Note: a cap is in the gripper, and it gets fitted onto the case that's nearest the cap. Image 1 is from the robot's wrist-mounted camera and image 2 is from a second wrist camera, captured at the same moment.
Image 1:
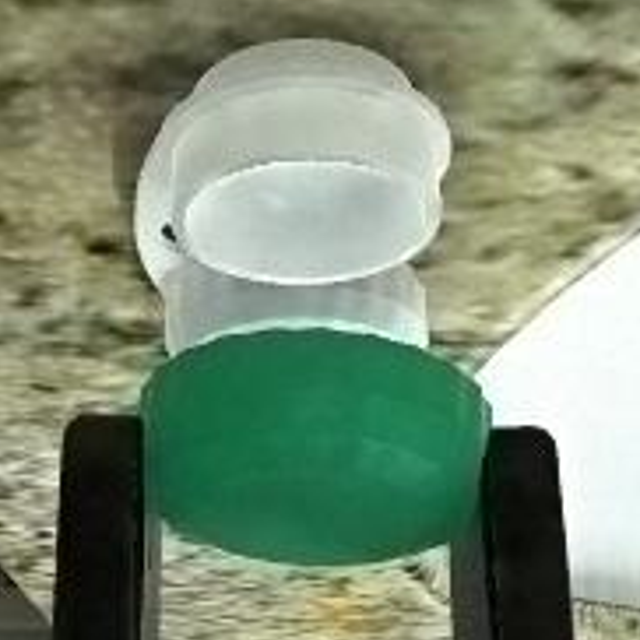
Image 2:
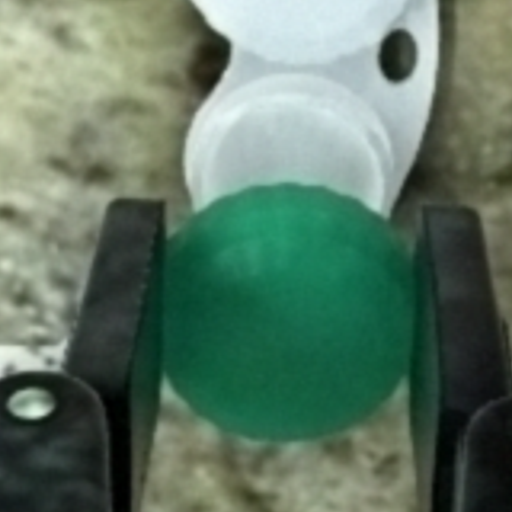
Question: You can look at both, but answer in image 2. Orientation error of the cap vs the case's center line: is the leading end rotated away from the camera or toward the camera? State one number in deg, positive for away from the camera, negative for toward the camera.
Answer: -6
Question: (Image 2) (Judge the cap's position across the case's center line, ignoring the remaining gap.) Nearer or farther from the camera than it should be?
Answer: farther
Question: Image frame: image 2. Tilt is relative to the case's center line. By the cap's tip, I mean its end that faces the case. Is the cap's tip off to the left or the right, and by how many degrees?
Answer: The left, 5°
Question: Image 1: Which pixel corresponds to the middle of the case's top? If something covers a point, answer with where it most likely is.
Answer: [306, 224]
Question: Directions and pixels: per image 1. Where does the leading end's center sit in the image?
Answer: [315, 416]
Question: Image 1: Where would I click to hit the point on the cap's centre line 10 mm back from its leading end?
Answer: [310, 518]
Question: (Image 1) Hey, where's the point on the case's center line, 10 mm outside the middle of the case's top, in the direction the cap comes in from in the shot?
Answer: [308, 316]
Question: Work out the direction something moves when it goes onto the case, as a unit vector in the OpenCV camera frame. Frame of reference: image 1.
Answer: [-0.03, -0.91, 0.42]
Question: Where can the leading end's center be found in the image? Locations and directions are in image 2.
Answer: [283, 296]
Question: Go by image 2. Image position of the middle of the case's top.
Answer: [291, 188]
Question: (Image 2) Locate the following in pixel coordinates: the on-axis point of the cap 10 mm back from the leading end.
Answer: [287, 348]
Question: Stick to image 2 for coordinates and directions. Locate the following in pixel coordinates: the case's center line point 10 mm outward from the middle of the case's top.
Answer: [289, 221]
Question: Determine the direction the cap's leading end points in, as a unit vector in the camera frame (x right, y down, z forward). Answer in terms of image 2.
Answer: [-0.03, -0.43, 0.90]
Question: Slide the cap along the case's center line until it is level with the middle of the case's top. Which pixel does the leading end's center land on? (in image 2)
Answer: [289, 216]
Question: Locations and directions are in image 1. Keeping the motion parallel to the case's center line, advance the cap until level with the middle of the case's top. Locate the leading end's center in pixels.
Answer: [309, 204]
